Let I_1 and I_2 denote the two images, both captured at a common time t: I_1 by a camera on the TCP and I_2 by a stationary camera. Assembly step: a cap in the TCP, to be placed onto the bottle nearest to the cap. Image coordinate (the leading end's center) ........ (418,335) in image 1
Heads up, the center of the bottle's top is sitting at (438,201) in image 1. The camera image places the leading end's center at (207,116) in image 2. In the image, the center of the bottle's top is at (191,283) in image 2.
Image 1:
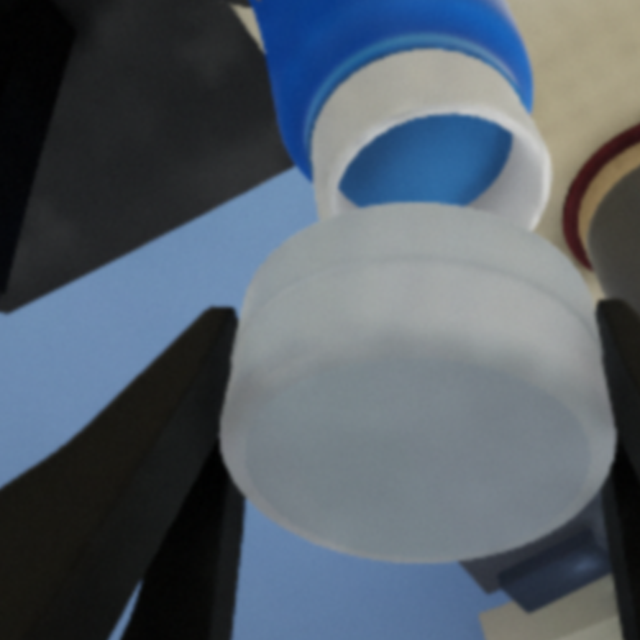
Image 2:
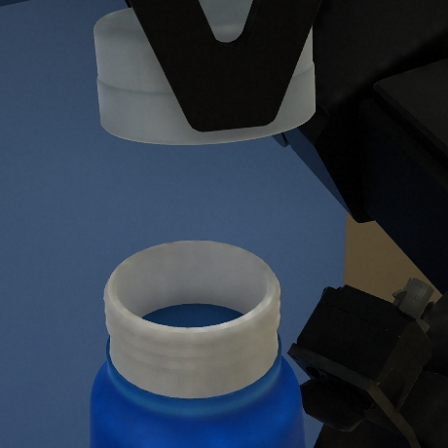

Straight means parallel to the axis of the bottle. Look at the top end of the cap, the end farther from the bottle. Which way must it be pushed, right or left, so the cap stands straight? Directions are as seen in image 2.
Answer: Right
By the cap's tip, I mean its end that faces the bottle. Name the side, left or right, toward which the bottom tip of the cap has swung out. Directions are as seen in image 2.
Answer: right
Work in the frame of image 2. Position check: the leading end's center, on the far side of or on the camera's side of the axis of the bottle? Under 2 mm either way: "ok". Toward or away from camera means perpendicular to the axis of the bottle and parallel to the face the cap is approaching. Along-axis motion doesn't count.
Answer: Far side
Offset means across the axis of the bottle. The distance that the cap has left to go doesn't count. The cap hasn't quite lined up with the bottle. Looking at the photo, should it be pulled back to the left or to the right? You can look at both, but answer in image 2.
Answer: It should be pulled back to the left.
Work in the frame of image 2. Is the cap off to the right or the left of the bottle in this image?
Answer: The right
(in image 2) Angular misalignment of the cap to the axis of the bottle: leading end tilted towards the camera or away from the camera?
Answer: Towards
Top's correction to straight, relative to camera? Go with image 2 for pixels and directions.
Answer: 10° toward the camera.
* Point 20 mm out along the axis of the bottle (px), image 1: (467,290)
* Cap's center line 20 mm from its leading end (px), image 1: (417,470)
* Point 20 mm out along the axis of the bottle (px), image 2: (188,195)
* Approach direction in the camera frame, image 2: [0.04, 0.87, 0.49]
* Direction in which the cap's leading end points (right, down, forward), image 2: [0.07, 0.94, 0.32]
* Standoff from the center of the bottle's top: 32.1 mm
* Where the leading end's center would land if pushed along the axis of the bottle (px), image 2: (210,259)
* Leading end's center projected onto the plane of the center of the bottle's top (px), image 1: (379,179)
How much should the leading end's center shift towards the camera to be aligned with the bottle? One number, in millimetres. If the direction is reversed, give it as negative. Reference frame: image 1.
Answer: -6.6
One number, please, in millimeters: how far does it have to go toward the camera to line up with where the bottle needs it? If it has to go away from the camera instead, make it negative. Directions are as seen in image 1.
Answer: -6.6 mm
